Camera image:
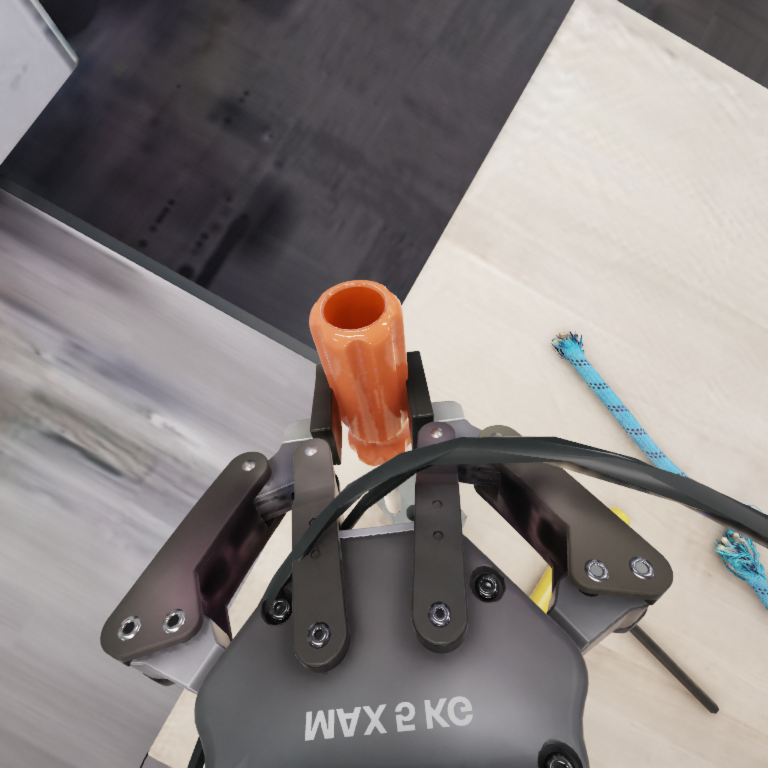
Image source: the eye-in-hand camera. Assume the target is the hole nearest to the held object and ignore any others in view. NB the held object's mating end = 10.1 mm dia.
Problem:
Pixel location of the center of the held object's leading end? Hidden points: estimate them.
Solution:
[395, 513]
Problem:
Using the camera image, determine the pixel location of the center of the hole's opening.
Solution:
[414, 512]
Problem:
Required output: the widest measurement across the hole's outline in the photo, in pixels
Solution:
17
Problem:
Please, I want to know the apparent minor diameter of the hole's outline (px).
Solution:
17
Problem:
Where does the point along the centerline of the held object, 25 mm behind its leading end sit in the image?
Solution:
[392, 499]
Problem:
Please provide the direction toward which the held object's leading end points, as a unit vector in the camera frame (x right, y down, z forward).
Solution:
[0.09, 0.58, 0.81]
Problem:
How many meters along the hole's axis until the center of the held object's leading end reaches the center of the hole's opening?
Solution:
Unclear when looking along the axis: probably 0.0190 to 0.0520 m. A look from the side would settle it.
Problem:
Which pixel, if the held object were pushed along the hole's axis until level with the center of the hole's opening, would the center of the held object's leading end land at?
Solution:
[397, 521]
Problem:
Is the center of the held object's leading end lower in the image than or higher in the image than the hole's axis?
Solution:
lower
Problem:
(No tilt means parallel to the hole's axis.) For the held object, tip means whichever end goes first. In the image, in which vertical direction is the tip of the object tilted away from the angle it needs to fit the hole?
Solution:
Down
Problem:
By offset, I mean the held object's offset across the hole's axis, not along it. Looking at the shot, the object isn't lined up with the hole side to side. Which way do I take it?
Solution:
Right
